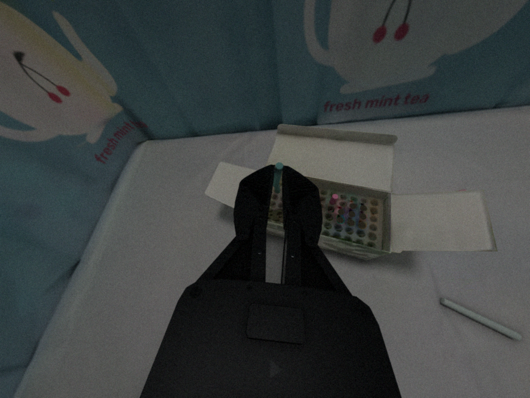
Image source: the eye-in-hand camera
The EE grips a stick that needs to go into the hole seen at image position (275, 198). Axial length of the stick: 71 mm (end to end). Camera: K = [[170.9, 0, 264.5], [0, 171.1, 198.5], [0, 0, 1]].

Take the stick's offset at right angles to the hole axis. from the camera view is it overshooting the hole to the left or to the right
to the right
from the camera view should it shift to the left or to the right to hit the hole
to the left
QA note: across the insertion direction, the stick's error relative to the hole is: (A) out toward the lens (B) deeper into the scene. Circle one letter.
B
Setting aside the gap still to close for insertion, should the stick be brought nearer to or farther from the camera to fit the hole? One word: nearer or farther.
nearer
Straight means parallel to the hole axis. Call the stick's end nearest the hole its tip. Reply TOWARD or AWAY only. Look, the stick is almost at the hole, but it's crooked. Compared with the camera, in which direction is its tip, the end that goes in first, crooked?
AWAY
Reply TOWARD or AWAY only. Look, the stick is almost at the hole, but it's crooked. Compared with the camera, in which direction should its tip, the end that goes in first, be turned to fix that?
TOWARD
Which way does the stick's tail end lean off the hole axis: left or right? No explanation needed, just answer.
Right
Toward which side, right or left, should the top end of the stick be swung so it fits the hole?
left
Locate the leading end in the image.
[275, 184]
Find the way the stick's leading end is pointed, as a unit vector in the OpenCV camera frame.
[0.01, 0.18, 0.98]
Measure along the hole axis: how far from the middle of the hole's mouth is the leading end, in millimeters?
Can't tell exactly from this far: about 5 to 33 mm. A closer look would settle it.
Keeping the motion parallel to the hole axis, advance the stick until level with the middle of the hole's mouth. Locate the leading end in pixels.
[277, 193]
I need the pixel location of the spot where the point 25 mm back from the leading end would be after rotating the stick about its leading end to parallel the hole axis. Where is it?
[273, 174]
